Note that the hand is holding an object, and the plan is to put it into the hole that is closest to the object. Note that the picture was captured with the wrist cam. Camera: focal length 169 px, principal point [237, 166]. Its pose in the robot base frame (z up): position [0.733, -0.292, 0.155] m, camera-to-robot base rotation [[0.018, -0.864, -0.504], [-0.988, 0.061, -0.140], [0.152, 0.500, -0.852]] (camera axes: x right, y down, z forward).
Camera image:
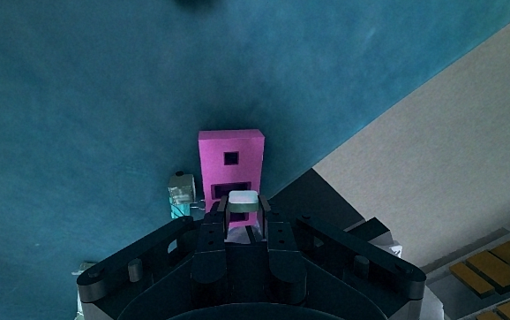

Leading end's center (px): [243, 195]
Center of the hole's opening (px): [231, 190]
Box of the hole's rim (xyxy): [214, 183, 247, 198]
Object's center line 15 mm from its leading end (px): [243, 203]
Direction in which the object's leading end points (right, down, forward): [0.03, -0.33, 0.94]
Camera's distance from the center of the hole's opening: 17.1 cm
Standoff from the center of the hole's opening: 8 mm
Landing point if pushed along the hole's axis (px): [241, 190]

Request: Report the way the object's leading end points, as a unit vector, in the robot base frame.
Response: [-0.19, -0.18, -0.97]

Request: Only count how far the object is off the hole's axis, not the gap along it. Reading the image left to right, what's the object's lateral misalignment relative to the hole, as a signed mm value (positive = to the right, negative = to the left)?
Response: +10 mm

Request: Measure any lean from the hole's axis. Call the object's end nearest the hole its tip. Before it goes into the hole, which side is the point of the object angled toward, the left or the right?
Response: It's angled toward the right.

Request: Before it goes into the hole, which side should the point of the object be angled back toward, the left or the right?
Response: It should be angled back toward the left.

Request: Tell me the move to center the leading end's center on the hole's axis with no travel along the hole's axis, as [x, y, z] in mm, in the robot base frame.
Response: [0.4, 10.8, 0.0]

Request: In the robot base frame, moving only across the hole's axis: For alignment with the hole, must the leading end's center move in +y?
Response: Yes

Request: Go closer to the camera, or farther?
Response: Closer.

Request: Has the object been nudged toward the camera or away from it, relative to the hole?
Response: Away from it

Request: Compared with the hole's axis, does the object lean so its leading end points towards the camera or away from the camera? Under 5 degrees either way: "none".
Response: Away

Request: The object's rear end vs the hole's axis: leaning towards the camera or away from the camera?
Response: Towards
